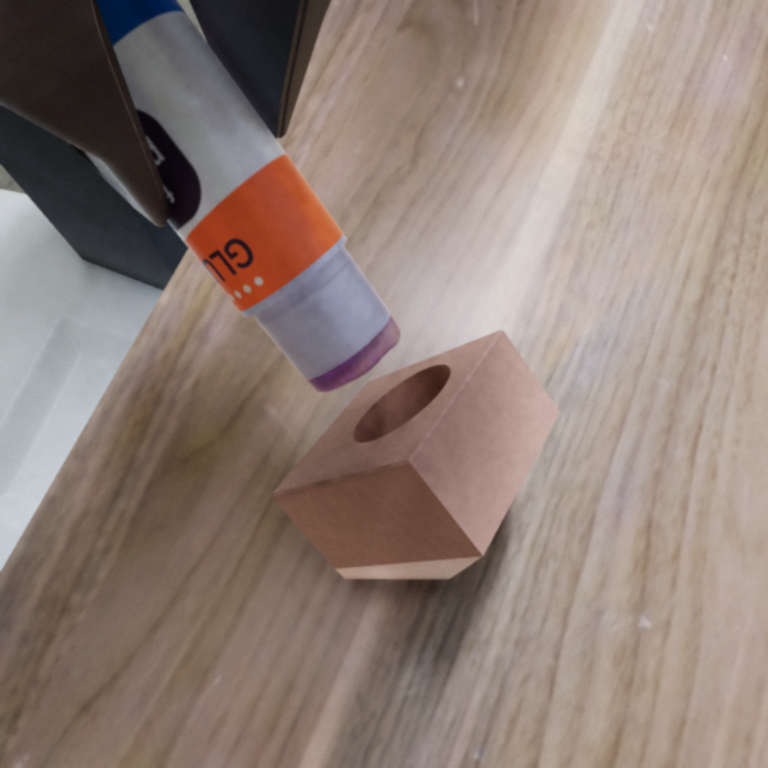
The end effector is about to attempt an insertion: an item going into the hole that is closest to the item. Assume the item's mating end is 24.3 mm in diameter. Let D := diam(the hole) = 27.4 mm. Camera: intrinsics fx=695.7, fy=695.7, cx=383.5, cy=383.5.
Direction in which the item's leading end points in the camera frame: [0.57, 0.76, 0.31]
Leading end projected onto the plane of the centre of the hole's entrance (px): [395, 407]
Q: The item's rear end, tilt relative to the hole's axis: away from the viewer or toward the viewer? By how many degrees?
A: 3° toward
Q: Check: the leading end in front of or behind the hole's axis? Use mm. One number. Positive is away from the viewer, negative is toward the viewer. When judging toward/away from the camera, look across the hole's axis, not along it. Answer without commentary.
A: -0.4
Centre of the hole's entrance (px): [400, 402]
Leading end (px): [361, 363]
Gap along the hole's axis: 13.0 mm
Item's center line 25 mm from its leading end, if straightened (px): [292, 273]
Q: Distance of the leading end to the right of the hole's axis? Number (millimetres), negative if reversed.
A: -1.7
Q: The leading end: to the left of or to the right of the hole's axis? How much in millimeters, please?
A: 1.7 mm left
